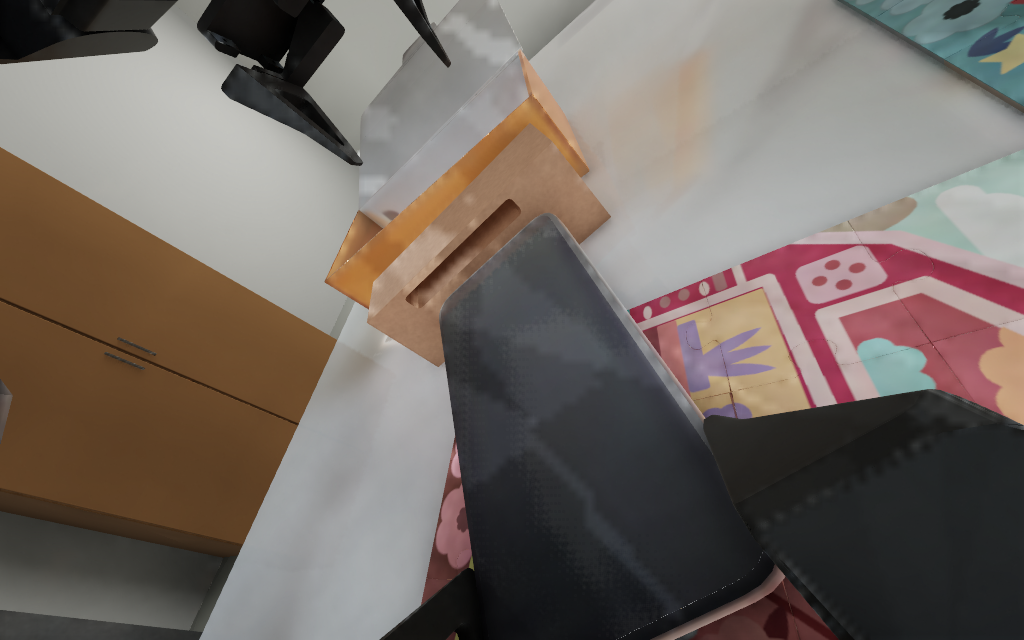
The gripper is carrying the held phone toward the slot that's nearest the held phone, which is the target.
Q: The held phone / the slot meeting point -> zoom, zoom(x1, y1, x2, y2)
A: zoom(240, 40, 840, 640)
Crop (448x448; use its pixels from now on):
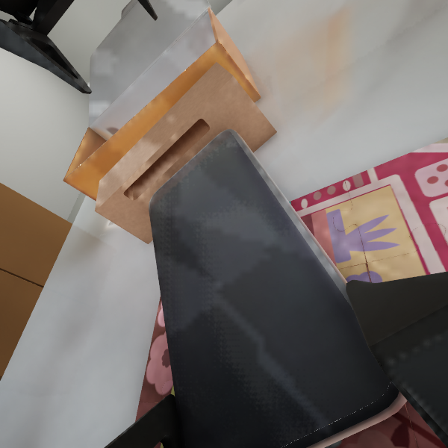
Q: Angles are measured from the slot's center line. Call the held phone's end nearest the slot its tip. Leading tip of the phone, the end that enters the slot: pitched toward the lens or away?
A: Toward the lens
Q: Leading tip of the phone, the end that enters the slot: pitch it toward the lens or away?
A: Away
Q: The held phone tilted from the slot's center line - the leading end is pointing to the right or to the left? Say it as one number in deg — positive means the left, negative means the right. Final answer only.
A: +1
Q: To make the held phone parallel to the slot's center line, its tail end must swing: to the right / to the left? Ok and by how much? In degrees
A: 1° left
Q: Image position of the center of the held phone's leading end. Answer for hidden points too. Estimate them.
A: (190, 166)
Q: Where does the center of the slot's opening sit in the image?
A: (165, 162)
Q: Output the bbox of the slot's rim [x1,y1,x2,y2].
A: [123, 120, 210, 199]
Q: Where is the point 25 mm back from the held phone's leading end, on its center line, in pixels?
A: (197, 185)
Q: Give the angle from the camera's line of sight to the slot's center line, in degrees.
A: 27
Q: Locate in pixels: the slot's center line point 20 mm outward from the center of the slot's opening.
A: (167, 174)
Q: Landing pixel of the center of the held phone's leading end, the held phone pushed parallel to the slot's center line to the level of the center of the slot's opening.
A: (188, 160)
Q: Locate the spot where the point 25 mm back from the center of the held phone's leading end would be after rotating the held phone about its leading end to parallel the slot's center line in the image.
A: (196, 184)
